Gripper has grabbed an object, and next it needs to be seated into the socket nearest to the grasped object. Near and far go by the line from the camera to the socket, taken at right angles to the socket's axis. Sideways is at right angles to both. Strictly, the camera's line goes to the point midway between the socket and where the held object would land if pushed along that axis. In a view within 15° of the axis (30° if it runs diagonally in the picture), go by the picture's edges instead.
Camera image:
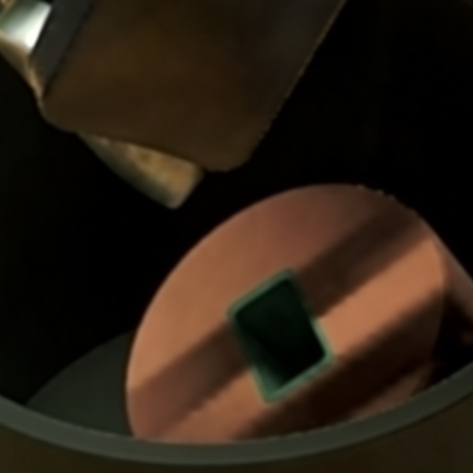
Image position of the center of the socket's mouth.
(278, 334)
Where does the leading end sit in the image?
(171, 183)
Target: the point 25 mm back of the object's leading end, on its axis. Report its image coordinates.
(24, 23)
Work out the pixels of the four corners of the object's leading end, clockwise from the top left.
(159, 151), (214, 179), (183, 217), (130, 187)
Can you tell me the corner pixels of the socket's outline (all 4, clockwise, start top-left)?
(231, 313), (288, 274), (328, 356), (268, 396)
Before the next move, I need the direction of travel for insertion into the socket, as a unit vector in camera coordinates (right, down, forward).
[0.51, 0.57, 0.65]
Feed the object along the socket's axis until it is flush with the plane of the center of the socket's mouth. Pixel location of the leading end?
(334, 357)
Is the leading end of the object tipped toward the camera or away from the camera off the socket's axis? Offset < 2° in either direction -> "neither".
neither
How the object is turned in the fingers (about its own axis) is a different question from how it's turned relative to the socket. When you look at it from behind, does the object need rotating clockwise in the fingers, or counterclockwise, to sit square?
clockwise
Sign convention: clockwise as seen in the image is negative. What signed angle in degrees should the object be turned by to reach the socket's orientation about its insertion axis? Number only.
-25
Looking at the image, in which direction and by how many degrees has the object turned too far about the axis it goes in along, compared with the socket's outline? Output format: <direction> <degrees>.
counterclockwise 25
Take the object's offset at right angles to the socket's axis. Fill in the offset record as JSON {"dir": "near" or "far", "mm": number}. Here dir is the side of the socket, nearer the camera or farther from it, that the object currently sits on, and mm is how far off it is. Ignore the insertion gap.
{"dir": "near", "mm": 8.4}
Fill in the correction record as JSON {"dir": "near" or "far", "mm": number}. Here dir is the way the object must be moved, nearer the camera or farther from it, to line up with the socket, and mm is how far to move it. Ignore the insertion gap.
{"dir": "far", "mm": 8.4}
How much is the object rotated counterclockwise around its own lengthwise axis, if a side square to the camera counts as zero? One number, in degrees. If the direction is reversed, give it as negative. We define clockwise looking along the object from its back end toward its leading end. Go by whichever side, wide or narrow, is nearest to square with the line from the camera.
13
